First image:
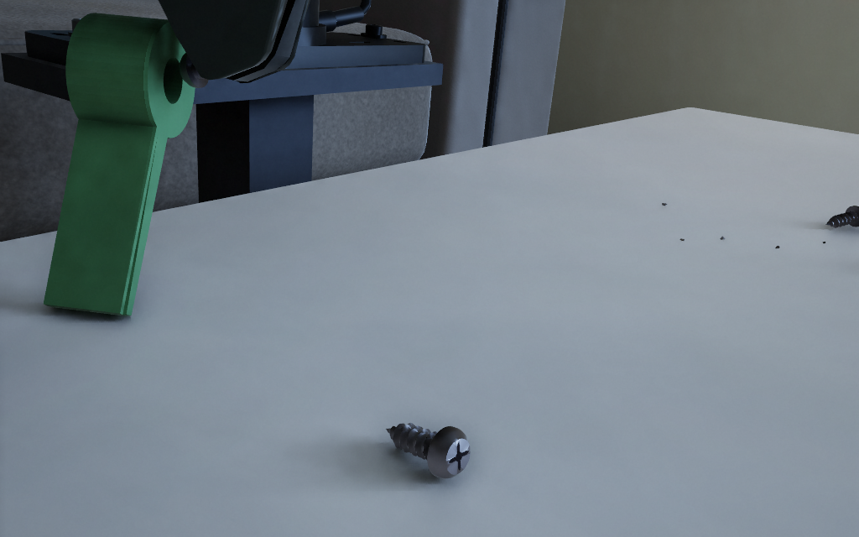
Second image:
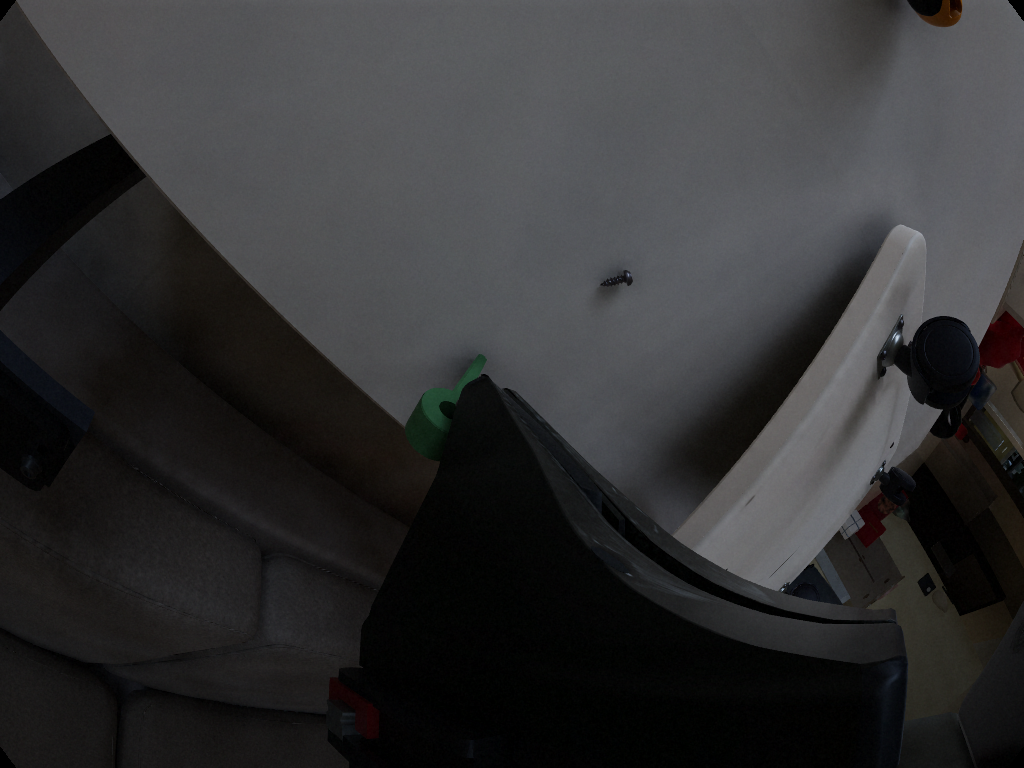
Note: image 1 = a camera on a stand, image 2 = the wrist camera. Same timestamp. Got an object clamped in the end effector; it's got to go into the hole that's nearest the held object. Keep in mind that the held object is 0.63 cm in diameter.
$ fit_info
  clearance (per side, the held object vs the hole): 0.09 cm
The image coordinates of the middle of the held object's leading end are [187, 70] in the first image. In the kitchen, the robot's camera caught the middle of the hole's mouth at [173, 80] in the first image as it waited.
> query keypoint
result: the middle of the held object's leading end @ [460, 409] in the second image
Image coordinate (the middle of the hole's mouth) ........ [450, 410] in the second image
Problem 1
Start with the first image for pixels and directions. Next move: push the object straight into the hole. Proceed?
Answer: No. Tilt the object's tail end 12.1° down in the image and 14.5° away from the camera, pivoting on its leading end. Move the object 1.9 mm down in the image and 1.9 mm away from the camera. Then guide it straight in.
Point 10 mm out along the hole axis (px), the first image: [228, 86]
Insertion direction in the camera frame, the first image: [-0.99, -0.11, 0.07]
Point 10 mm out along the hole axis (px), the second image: [464, 388]
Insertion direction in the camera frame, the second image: [-0.52, 0.69, 0.50]
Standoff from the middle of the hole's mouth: 3.2 mm
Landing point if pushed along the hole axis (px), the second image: [456, 416]
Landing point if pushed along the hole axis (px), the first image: [168, 69]
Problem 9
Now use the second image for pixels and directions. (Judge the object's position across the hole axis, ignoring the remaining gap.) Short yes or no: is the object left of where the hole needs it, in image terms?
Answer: No
